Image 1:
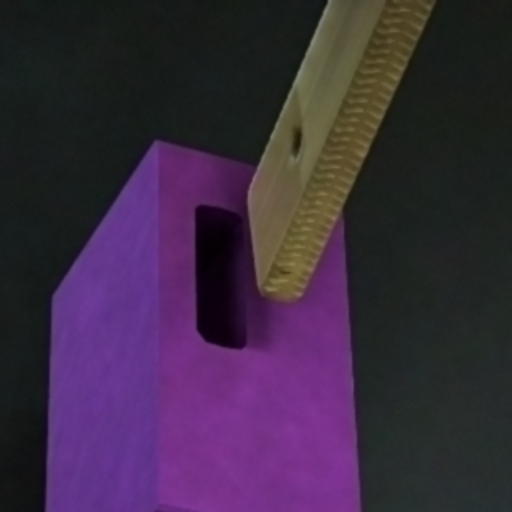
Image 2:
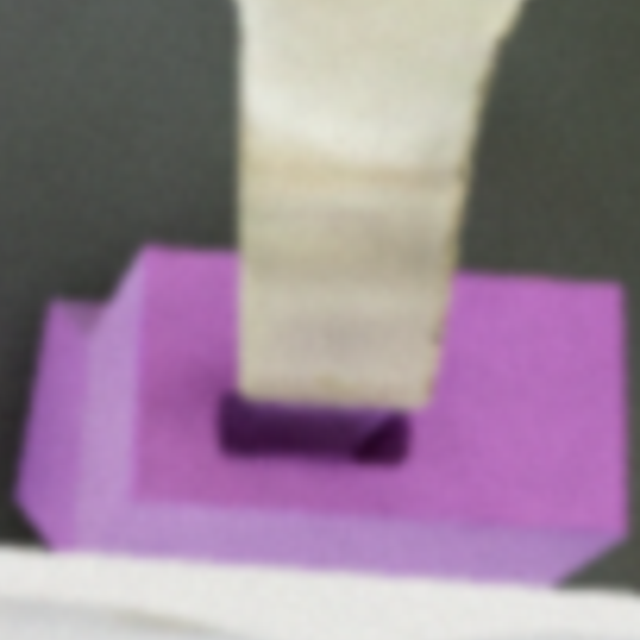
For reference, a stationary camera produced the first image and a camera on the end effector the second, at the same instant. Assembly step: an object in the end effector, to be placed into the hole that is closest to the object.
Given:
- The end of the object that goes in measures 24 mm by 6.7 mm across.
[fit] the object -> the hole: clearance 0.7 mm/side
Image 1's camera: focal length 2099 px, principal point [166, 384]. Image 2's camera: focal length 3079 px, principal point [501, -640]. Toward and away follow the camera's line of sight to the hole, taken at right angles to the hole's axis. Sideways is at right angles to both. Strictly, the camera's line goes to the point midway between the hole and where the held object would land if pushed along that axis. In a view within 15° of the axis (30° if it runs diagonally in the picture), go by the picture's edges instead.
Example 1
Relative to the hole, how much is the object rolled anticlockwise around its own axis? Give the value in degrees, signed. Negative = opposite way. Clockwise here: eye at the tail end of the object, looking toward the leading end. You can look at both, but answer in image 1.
-1
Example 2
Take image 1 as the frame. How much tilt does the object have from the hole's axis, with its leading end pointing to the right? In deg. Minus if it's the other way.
10
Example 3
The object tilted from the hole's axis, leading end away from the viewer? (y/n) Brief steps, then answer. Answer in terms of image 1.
If it were straight, the object would be seen about 44° from end-on
It's seen about 52° from end-on
Its tail end leans 52 - 44 = 8° away from the viewer, so its leading end points toward the viewer
So: no
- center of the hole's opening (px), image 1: [220, 275]
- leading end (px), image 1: [269, 253]
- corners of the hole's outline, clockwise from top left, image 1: [194, 200], [243, 213], [247, 352], [196, 340]
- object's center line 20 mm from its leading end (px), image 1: [317, 151]
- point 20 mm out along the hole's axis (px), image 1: [279, 199]
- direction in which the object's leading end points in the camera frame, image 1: [-0.30, 0.67, 0.68]
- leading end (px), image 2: [335, 381]
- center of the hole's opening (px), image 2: [314, 429]
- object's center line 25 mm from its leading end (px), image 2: [341, 345]
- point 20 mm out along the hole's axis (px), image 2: [350, 390]
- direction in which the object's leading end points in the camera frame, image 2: [-0.08, 0.46, 0.88]
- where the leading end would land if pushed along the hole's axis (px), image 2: [320, 397]
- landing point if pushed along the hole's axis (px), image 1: [244, 284]
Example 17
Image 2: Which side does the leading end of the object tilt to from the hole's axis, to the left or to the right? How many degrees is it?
11° right
